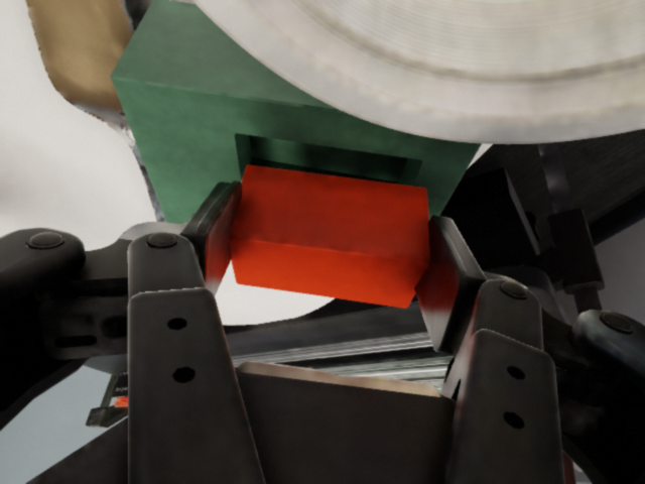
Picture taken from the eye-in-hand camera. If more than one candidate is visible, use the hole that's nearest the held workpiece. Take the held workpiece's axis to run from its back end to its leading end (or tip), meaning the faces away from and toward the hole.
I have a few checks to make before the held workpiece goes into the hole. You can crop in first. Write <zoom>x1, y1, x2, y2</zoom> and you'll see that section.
<zoom>130, 0, 520, 390</zoom>
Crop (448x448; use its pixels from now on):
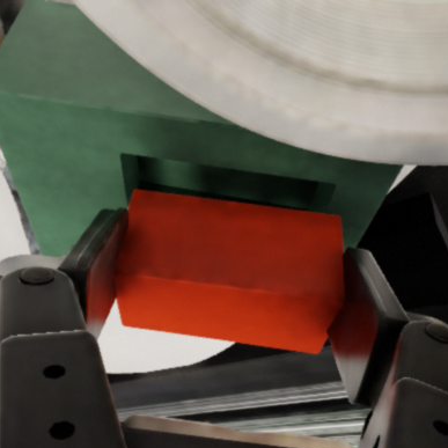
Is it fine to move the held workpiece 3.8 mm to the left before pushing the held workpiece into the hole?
Not yet. Swing the held workpiece's back end 4° further from the camera, pivoting on its leading end. Then make that move, and push it straight in.
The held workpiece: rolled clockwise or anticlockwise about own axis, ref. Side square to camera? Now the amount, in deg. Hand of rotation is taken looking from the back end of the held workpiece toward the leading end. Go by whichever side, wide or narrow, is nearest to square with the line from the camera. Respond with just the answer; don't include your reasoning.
clockwise, 1°
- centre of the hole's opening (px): x=223, y=206
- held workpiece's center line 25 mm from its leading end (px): x=224, y=304
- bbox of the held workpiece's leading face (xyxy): [135, 186, 337, 271]
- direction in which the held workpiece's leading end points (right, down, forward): [0.10, -0.81, 0.58]
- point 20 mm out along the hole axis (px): x=216, y=260
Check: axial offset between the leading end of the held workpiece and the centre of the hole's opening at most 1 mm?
no
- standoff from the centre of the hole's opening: 9.5 mm
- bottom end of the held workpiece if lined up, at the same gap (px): x=220, y=230
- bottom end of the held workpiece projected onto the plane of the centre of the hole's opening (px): x=235, y=209
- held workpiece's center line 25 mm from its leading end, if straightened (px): x=224, y=307
